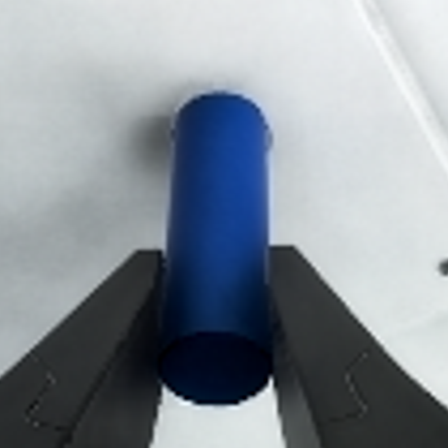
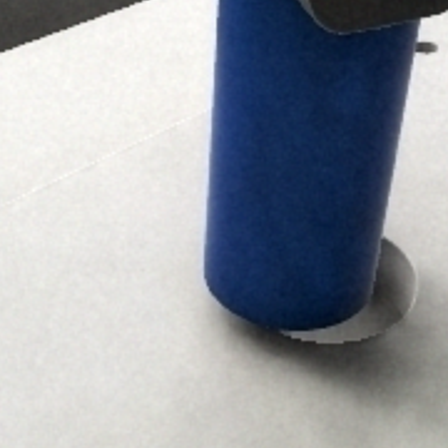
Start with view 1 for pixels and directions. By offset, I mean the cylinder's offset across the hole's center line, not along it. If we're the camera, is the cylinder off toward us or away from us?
toward us

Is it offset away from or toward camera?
Toward

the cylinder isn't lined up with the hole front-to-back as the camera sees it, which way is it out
forward, toward the camera

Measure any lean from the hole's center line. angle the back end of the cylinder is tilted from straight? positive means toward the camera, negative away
-5°
